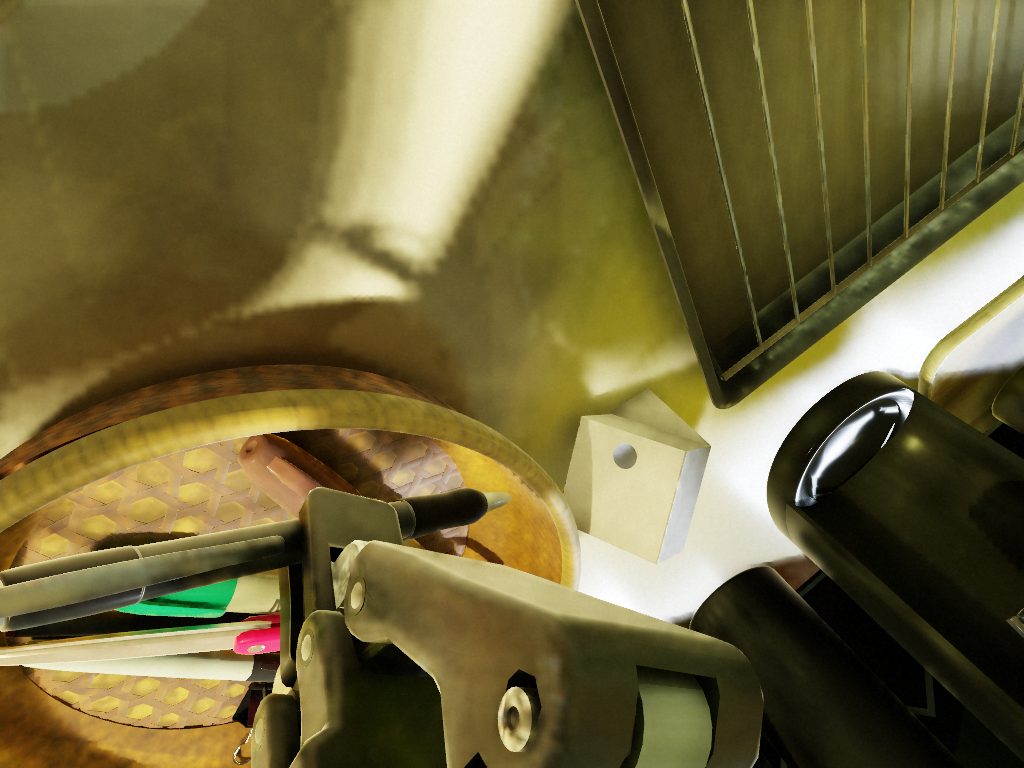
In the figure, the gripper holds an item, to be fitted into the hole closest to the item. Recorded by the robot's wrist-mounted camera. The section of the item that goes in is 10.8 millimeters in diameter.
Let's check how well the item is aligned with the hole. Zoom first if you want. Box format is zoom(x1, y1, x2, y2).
zoom(350, 280, 700, 630)
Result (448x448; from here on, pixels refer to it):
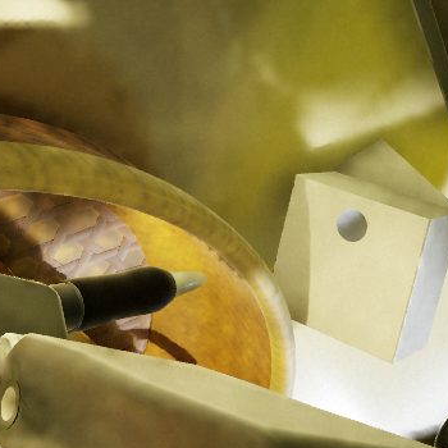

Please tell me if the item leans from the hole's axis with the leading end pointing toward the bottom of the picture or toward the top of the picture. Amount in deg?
1° down

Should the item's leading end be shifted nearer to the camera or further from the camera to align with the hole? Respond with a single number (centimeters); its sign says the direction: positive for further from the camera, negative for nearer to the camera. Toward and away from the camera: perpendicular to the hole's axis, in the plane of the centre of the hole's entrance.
0.09

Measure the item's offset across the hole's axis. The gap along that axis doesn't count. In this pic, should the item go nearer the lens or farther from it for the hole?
Farther

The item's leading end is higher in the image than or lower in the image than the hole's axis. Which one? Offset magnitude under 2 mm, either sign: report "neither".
Lower
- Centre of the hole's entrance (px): (351, 225)
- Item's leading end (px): (202, 278)
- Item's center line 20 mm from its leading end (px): (151, 289)
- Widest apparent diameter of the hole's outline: 33 px
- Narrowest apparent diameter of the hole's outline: 30 px
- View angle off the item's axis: 37°
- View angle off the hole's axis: 26°
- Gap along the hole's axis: 9.30 cm
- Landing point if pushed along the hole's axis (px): (358, 243)
